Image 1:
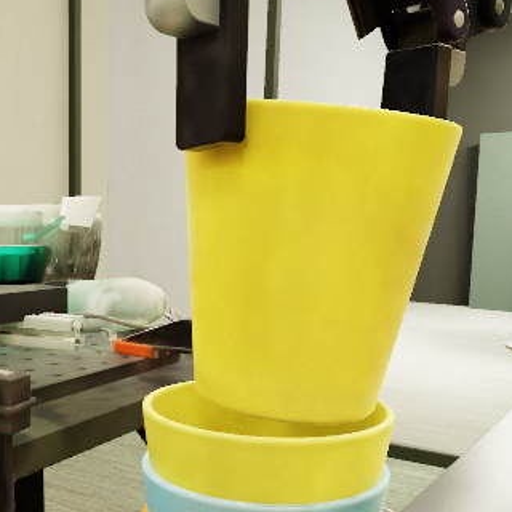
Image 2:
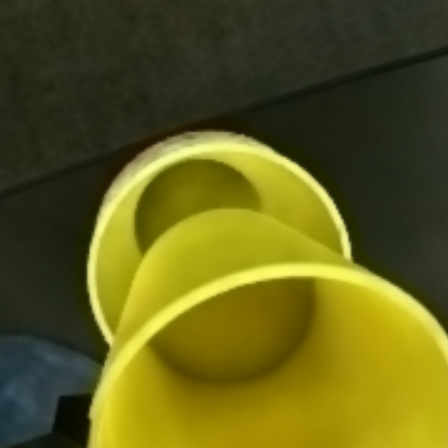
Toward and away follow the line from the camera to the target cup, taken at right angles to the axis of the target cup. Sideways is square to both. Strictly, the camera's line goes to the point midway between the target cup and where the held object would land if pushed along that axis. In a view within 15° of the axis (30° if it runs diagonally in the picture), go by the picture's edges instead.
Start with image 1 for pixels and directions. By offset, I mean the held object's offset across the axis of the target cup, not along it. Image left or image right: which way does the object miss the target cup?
Image right
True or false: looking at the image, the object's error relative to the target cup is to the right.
True
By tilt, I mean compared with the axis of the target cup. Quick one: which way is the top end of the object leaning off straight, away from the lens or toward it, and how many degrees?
Toward the lens, 2°
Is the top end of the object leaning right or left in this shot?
Right.
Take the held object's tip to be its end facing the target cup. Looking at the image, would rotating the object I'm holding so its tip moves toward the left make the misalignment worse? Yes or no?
Yes
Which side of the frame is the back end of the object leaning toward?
Right
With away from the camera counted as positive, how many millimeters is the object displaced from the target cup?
-3.6 mm
